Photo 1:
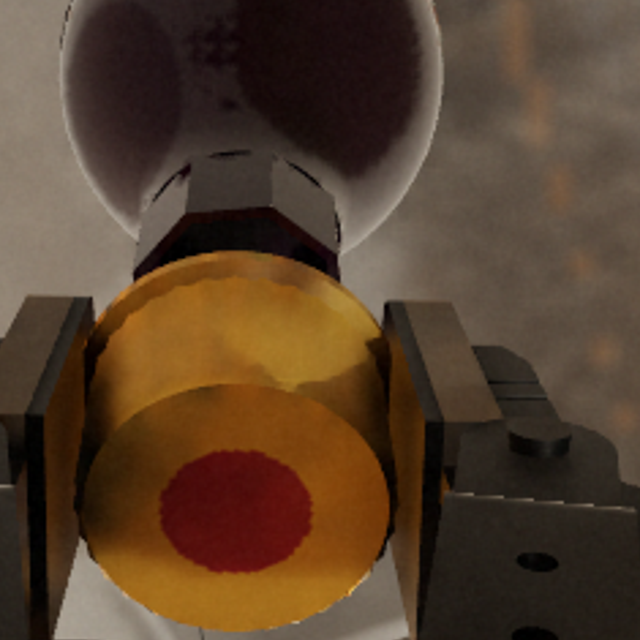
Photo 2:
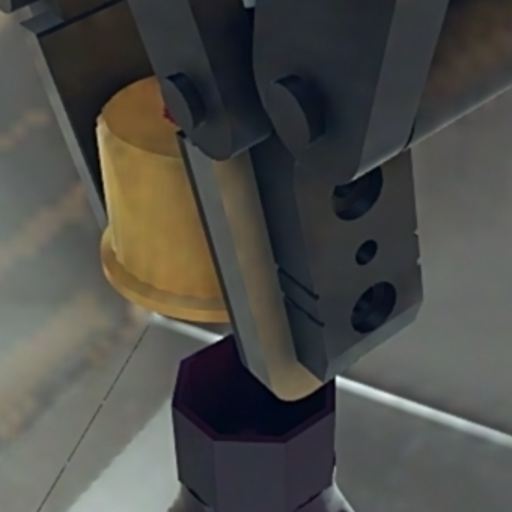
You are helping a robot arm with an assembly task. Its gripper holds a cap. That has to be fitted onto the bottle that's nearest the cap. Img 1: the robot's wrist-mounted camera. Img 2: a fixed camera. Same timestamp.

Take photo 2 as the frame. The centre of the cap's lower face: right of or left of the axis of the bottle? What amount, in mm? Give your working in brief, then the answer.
Leading end at (227, 248), bottle at (255, 384)
Gap along the axis ≈ 25.9 mm
Pushed straight on, it lands at (233, 392)
Its miss has a component of 22.0 px left
Scale that way ≈ 6.64 px/mm
Offset = 22.0 / 6.64 = 3.3 mm
=> 3.3 mm left

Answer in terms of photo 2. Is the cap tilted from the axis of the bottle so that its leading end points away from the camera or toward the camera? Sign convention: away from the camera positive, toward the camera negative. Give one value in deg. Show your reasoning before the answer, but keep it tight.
Leading end at (227, 248)
10 mm back along its center line: (224, 181)
If it were straight, that would be at (225, 182)
The difference has a component of 1.0 px away from the camera
At about 3.89 px/mm, that's 1.0 / 3.89 = 0.3 mm
Its back end leans asin(0.3 / 10) = 2° that way, so its leading end points toward the camera
=> -2

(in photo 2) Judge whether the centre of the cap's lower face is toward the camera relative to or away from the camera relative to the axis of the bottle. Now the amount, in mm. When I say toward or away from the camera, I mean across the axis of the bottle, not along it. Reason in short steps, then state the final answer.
Photo 2: leading end at (227, 248), bottle at (255, 384)
Photo 1: leading end at (236, 392), bottle at (239, 301)
Let g be the gap along the axis, d the offset away from photo 2's camera, and s the offset to the right in photo 2
s ≈ -3.3 mm
In photo 2 it looks 18.2 mm out along the axis: 0.74 g + 0.67 d + 0.01 s = 18.2
In photo 1 it looks 0.2 mm across the axis (right is positive): 0.86 d - 0.5 s = 0.2
Solving: g = 26.2 mm, d = -1.7 mm
=> 1.7 mm toward
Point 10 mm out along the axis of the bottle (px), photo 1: (237, 344)
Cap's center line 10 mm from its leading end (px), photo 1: (236, 449)
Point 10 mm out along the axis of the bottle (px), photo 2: (254, 333)
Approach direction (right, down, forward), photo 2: [-0.02, 0.80, 0.60]
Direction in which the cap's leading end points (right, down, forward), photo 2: [-0.01, 0.82, 0.57]
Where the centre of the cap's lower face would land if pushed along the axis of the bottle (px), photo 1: (243, 273)
